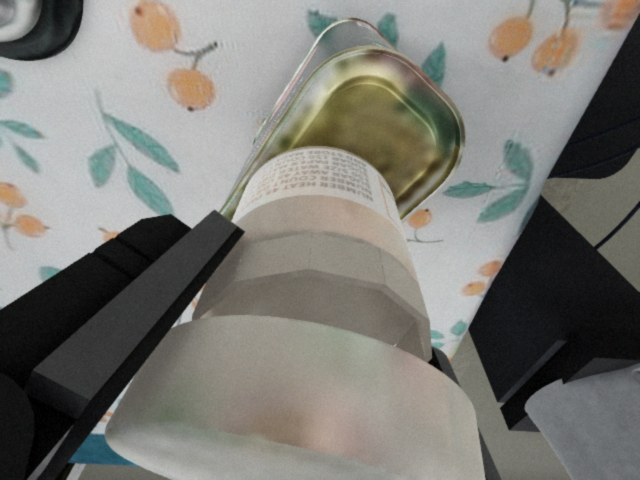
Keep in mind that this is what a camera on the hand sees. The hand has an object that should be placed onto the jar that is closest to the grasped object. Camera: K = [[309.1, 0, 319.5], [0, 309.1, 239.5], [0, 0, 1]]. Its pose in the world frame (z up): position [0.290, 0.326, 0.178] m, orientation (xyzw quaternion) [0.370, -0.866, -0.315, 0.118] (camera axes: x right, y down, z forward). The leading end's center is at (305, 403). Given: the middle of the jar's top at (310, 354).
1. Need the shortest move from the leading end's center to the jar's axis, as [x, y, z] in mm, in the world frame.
[-0.8, 0.1, 0.0]

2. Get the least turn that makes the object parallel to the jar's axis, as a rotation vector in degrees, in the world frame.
[9, -3, 0]

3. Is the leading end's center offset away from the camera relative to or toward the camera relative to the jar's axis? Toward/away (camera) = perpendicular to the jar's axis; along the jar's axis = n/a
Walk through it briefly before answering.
Leading end at (305, 403), jar at (310, 354)
Gap along the axis ≈ 9.8 mm
Pushed straight on, it lands at (308, 353)
Its miss has a component of 1.6 px toward the camera
Scale that way ≈ 2.65 px/mm
Offset = 1.6 / 2.65 = 0.6 mm
Answer: toward

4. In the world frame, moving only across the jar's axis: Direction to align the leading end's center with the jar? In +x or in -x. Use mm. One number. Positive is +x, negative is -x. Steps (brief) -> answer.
Move right ≈ 0.5 mm, along [-0.74, -0.68, 0.00]
Move away from the camera ≈ 0.6 mm, along [-0.68, 0.74, 0.00]
x: 0.5 × -0.74 + 0.6 × -0.68 = -0.8 mm
Answer: -0.8

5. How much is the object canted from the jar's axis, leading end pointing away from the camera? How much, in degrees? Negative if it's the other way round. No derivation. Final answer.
-4

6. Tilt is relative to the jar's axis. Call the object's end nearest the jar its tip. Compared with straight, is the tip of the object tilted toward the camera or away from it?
The tip is tilted 4° toward the camera.

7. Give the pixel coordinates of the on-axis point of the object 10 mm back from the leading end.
(291, 471)

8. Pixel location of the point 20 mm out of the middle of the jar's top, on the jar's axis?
(304, 474)

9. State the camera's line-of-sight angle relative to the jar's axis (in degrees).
60

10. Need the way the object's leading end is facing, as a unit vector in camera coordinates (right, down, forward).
[0.17, -0.68, 0.72]
